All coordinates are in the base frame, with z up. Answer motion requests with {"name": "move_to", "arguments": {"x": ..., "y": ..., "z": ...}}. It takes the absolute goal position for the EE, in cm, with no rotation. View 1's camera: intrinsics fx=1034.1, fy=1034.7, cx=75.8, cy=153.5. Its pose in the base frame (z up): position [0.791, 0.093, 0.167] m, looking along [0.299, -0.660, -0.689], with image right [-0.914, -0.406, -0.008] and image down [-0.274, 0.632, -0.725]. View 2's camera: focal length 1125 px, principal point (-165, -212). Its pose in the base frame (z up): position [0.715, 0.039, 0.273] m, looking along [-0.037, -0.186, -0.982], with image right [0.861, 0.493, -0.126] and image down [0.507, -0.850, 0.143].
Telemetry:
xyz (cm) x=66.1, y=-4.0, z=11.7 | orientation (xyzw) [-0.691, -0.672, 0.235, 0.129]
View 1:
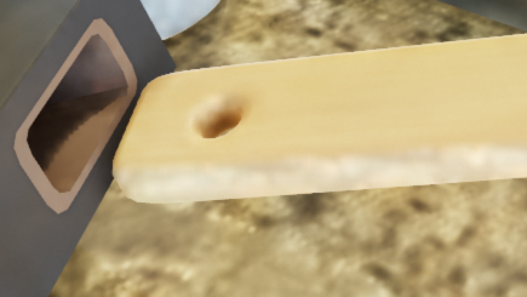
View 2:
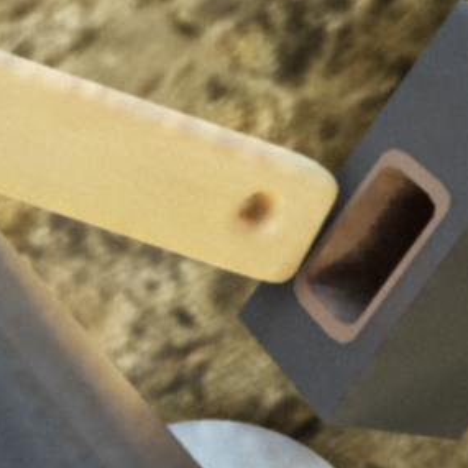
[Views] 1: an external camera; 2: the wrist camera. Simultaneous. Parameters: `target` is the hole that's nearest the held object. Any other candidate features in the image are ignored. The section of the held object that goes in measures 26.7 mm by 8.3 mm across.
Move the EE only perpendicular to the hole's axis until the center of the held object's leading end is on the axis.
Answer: {"name": "move_to", "arguments": {"x": 66.7, "y": -3.4, "z": 12.7}}
